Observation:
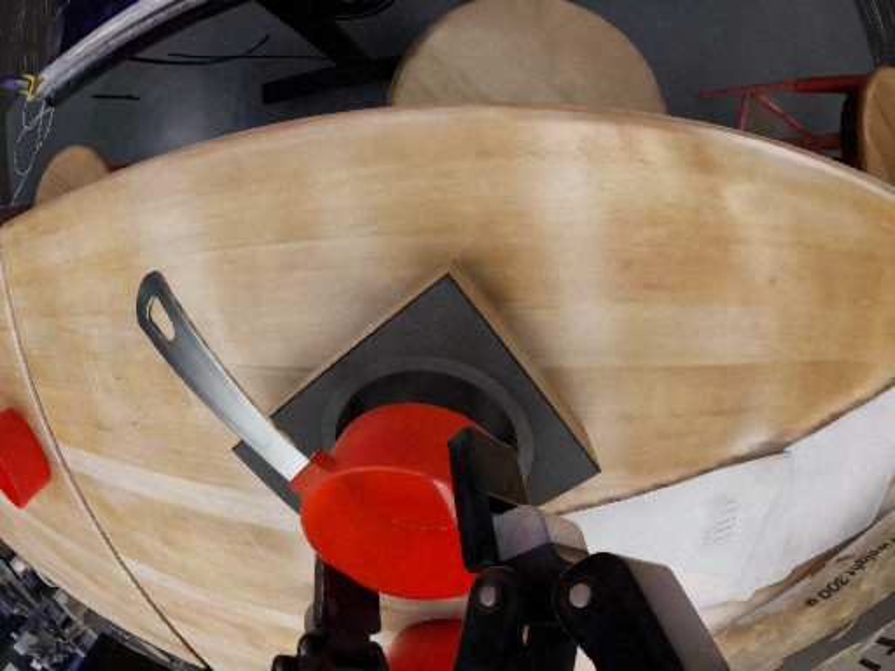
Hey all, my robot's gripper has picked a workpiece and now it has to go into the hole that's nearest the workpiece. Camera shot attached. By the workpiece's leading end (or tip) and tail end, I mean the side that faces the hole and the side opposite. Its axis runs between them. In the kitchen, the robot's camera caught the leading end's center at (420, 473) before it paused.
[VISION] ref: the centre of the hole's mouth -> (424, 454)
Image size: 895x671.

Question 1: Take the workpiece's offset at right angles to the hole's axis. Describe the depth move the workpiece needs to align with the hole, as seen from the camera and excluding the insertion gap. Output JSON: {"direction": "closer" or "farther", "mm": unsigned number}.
{"direction": "closer", "mm": 4.3}

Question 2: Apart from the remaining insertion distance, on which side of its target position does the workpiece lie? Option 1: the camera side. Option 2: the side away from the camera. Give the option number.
2

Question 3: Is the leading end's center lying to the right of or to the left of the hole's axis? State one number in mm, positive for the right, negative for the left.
0.0

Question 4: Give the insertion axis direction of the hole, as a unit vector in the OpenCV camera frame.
[0.08, -0.33, 0.94]

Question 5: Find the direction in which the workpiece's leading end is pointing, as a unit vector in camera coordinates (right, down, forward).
[0.11, -0.37, 0.92]

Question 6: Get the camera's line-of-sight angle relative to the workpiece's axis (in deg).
43°

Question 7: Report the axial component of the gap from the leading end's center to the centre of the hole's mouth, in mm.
5.3 mm

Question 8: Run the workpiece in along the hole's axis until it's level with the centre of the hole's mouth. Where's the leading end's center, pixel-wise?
(422, 464)
